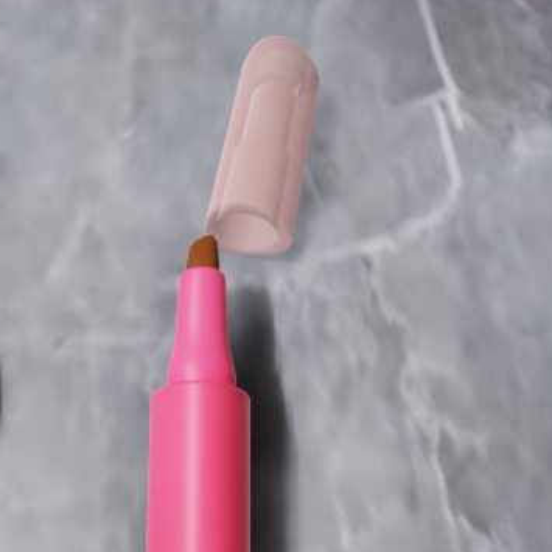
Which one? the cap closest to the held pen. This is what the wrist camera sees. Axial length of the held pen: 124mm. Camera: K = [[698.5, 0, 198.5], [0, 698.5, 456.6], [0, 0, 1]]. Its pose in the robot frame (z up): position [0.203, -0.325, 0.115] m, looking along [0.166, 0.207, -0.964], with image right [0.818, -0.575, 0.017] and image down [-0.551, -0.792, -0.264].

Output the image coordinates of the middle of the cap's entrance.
(245, 233)
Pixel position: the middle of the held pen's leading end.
(205, 234)
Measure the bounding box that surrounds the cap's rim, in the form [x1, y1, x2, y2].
[215, 214, 276, 250]
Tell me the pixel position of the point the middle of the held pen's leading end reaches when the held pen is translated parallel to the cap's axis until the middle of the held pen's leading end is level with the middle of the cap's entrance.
(215, 193)
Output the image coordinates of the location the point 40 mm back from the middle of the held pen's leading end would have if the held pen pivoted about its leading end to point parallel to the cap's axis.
(152, 473)
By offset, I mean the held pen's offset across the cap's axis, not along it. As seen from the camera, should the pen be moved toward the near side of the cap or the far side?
far
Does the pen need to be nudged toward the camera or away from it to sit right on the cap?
Away from it
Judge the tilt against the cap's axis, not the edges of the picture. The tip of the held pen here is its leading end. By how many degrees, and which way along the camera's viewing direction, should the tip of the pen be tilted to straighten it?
4° away from the camera
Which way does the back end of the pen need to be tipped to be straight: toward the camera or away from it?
The back end needs to be tipped toward the camera.
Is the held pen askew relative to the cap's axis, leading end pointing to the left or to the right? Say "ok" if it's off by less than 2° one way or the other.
Left
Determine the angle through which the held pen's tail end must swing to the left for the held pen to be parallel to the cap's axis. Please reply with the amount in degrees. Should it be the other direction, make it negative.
11
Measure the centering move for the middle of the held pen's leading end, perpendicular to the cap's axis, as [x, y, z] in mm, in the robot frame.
[4.1, -4.2, -9.4]
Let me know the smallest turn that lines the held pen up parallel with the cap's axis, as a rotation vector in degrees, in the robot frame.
[-3, 3, -11]
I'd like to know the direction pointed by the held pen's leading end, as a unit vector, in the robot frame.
[0.58, 0.81, 0.09]
